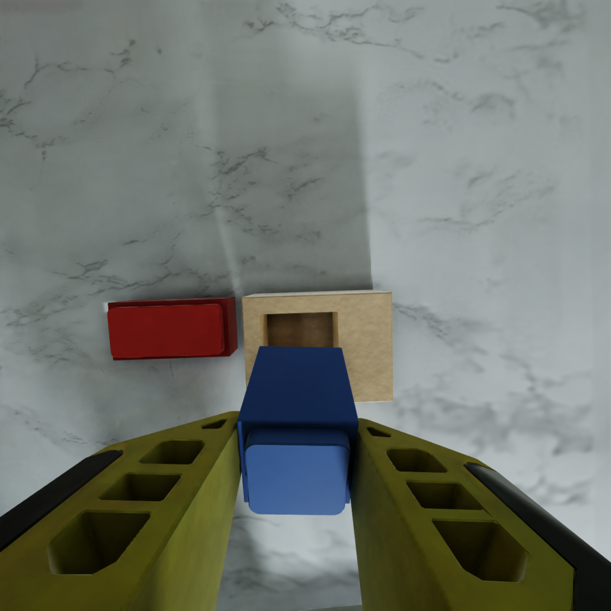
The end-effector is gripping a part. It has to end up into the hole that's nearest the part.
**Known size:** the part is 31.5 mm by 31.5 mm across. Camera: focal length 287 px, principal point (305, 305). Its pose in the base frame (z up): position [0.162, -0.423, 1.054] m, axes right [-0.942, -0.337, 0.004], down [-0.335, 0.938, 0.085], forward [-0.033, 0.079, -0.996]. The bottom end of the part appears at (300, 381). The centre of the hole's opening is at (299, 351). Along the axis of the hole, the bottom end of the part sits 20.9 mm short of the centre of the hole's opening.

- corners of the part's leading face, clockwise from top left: (259, 345), (341, 347), (336, 412), (262, 411)

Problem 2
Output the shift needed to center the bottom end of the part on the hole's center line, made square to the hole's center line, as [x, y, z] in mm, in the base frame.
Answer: [2.6, -6.3, 0.0]

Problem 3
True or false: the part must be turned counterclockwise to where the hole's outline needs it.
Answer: True

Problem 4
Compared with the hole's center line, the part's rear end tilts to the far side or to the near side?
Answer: far side

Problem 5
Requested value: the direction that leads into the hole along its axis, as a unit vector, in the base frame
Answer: [0.00, 0.00, -1.00]

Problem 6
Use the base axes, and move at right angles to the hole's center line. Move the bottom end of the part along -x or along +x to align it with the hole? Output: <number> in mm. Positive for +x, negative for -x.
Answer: +2.6
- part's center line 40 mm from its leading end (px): (297, 471)
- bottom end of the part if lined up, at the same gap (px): (299, 364)

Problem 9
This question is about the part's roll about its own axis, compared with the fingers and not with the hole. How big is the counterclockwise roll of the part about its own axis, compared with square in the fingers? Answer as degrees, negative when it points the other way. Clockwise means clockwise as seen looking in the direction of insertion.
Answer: +1

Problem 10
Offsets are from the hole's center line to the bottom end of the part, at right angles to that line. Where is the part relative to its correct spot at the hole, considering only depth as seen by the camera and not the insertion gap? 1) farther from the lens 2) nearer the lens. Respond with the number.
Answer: 1

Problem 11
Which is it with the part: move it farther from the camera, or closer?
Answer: Move it closer to the camera, 6.8 mm.
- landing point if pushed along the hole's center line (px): (300, 365)
